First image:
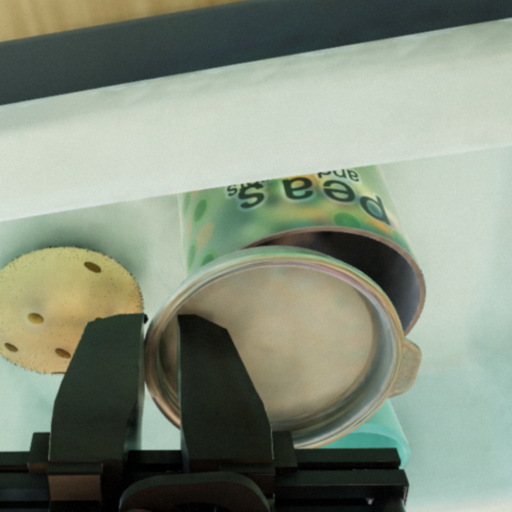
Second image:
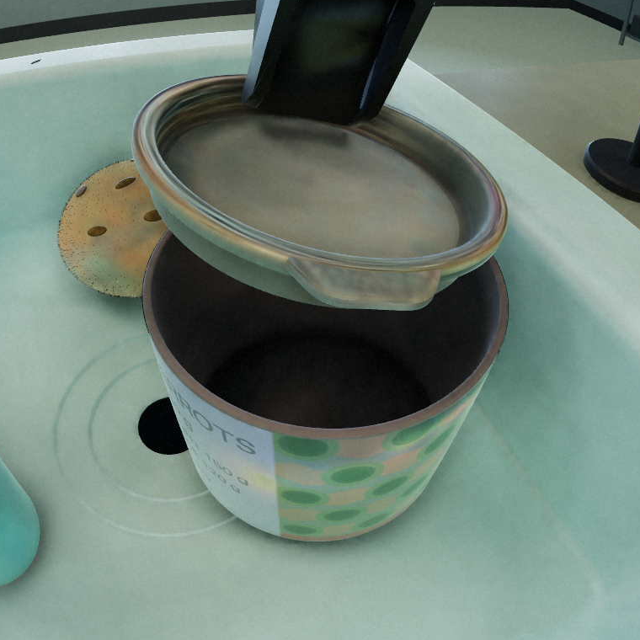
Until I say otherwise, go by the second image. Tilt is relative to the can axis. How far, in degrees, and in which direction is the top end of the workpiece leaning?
11° to the right
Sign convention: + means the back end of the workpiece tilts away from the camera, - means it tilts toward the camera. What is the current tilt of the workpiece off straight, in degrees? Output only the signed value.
+5
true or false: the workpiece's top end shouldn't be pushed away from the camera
true
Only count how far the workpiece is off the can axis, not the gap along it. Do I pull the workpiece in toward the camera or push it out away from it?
Pull it in toward the camera, 11.1 mm.
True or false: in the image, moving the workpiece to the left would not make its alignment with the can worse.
False
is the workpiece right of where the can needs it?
no
